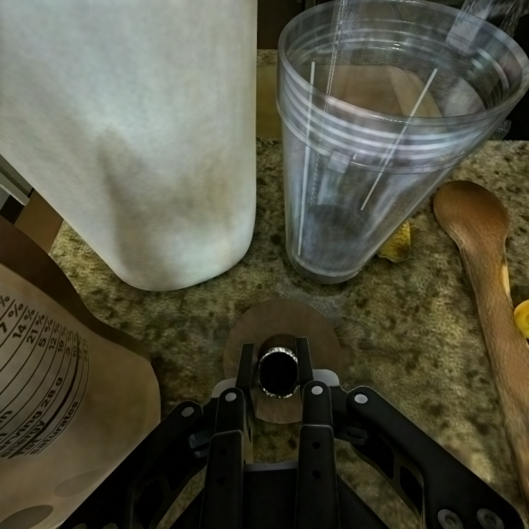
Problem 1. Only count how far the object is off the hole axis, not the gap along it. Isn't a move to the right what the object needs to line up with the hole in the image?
Yes
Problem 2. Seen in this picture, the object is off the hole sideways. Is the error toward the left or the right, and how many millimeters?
Toward the left, 3.1 mm
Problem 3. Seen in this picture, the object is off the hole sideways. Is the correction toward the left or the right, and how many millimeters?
Toward the right, 3.1 mm
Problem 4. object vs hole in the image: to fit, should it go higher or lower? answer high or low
high
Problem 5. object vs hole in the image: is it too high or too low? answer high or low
low
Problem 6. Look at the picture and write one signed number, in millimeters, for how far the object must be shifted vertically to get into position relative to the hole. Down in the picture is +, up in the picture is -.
-5.3 mm
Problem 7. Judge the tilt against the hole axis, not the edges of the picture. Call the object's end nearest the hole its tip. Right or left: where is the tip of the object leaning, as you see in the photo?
right
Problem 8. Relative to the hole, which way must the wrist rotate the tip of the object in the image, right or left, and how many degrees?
Left, 8 degrees
